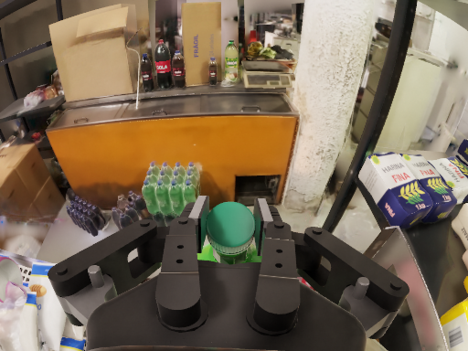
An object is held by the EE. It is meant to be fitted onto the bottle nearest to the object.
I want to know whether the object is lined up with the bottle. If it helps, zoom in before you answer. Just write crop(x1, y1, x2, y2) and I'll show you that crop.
crop(180, 200, 280, 300)
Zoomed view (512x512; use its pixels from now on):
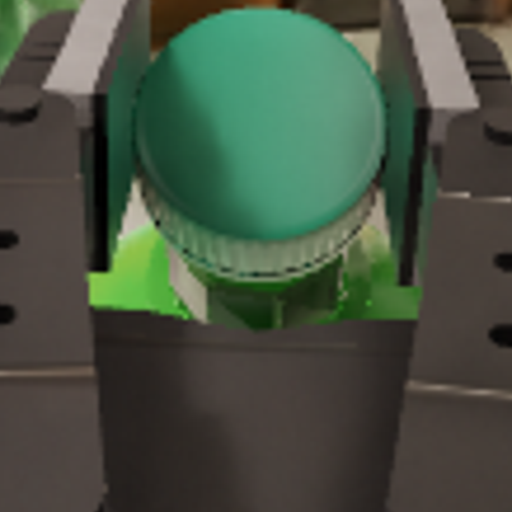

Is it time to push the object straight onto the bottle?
Not yet. Swing the object's top 16° away from the camera, pivoting on its leading end. Then slide it straight on.
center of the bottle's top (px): [260, 221]
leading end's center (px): [258, 165]
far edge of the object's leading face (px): [260, 55]
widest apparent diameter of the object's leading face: 243 px
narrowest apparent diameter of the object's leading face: 225 px
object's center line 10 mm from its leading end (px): [260, 137]
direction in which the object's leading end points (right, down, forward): [-0.03, 0.56, 0.83]
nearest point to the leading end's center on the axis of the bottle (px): [261, 167]
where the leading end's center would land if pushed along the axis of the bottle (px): [258, 219]
